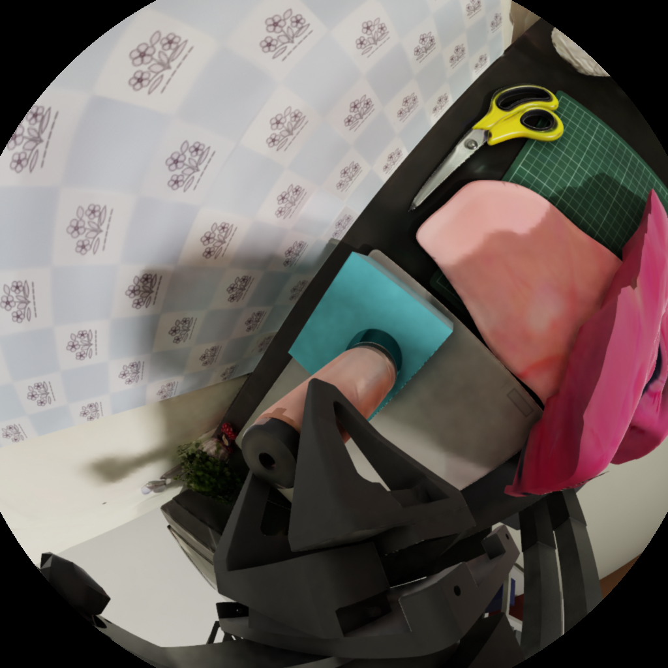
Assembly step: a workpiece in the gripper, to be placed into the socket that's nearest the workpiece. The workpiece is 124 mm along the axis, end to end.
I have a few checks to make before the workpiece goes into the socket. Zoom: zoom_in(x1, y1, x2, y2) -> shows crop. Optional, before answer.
zoom_in(180, 320, 430, 570)
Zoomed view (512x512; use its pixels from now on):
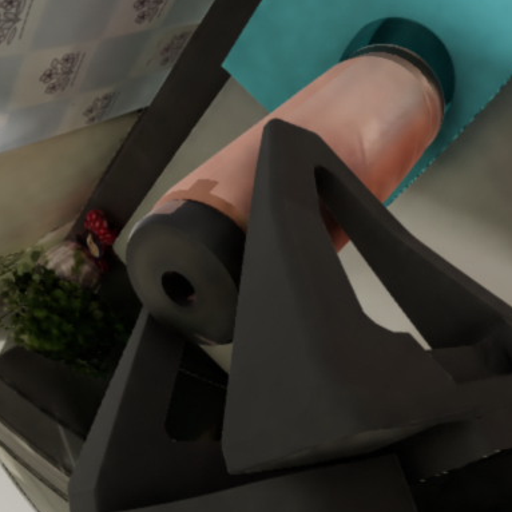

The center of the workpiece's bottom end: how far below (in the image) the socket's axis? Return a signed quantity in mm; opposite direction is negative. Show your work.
Leading end at [386, 103], socket at [394, 79]
Gap along the axis ≈ 6.5 mm
Pushed straight in, it lands at [391, 98]
Its miss has a component of 19.4 px toward the bottom of the picture
Scale that way ≈ 2.43 px/mm
Offset = 19.4 / 2.43 = 8.0 mm
Answer: +8.0

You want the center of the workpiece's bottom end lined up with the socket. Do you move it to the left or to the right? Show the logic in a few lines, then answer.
Leading end at [386, 103], socket at [394, 79]
Gap along the axis ≈ 6.5 mm
Pushed straight in, it lands at [391, 98]
Its miss has a component of 2.0 px to the left
Scale that way ≈ 2.43 px/mm
Offset = 2.0 / 2.43 = 0.8 mm
Answer: right
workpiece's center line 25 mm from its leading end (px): [363, 124]
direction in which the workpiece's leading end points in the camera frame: [0.43, -0.17, 0.88]
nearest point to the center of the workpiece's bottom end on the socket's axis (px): [389, 83]
